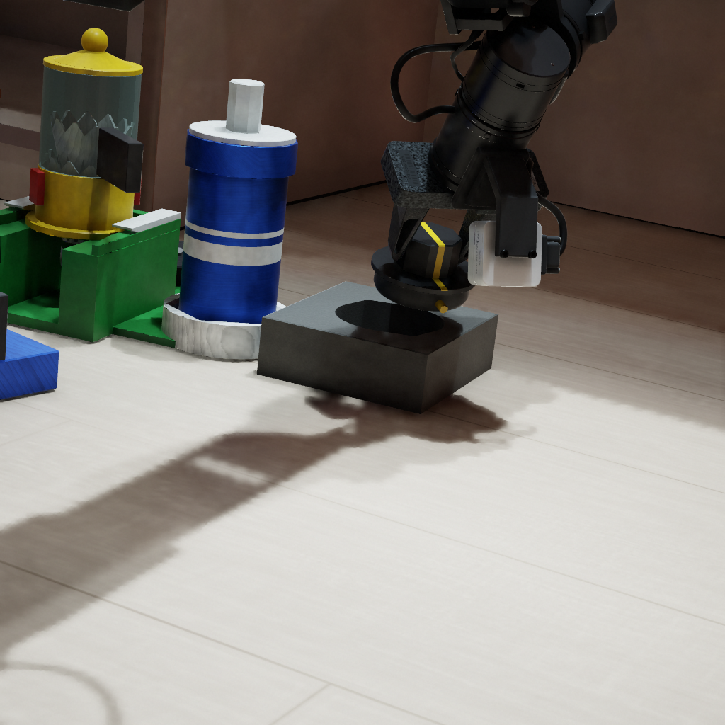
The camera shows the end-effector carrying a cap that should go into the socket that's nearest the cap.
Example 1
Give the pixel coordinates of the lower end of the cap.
[420, 291]
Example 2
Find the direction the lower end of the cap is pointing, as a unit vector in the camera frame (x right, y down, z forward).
[-0.16, 0.89, 0.44]
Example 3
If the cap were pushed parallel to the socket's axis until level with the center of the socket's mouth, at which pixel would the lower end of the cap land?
[416, 320]
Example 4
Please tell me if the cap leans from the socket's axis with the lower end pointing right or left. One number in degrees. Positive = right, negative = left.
-4
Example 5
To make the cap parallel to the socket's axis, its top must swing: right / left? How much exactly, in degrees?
Left, 4°
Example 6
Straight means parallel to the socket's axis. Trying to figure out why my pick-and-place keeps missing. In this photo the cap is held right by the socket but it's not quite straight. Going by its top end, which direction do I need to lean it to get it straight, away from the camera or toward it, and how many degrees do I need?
Away from the camera, 9°
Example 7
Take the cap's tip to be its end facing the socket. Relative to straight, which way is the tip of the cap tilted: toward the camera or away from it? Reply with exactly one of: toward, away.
away
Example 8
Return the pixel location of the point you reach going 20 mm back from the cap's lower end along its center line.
[425, 266]
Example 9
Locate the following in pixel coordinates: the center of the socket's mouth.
[390, 317]
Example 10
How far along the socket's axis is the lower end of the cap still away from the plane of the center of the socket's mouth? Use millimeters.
21.8 mm
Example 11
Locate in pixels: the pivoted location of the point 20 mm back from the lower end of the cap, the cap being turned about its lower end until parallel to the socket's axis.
[423, 264]
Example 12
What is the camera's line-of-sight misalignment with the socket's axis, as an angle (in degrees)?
75°
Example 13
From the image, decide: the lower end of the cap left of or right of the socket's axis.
Right
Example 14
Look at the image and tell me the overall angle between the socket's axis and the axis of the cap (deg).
10°
